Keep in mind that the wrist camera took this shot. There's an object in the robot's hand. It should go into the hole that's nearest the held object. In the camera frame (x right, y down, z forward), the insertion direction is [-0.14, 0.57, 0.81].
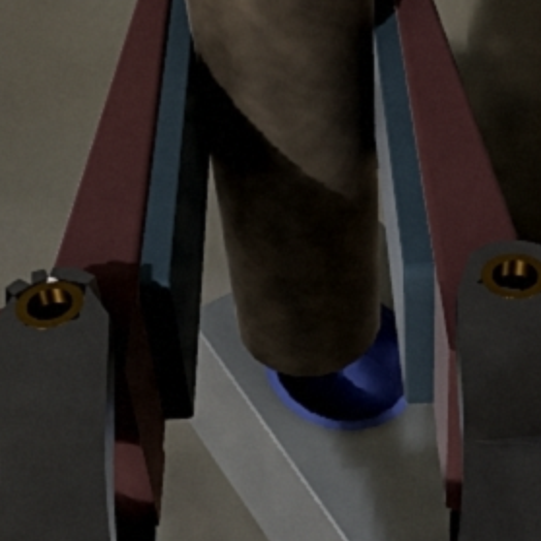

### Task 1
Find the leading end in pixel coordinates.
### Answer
(309, 323)
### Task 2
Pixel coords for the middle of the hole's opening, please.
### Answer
(343, 358)
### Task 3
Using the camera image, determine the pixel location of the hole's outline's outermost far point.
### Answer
(357, 301)
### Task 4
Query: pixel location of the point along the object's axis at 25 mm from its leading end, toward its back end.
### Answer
(301, 227)
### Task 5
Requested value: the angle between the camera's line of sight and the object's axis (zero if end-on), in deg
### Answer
35
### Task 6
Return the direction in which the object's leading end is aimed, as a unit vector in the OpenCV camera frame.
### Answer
[0.03, 0.62, 0.79]
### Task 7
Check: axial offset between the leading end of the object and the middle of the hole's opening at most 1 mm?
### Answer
no
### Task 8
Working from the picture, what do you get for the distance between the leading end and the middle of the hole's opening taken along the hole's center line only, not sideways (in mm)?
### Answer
17.9
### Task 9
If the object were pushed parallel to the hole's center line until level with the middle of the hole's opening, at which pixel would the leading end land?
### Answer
(297, 376)
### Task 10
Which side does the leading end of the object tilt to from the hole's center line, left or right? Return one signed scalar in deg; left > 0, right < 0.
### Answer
-10
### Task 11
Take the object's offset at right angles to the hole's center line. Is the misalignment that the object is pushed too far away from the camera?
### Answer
No
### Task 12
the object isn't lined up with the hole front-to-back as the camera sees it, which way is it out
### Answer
forward, toward the camera
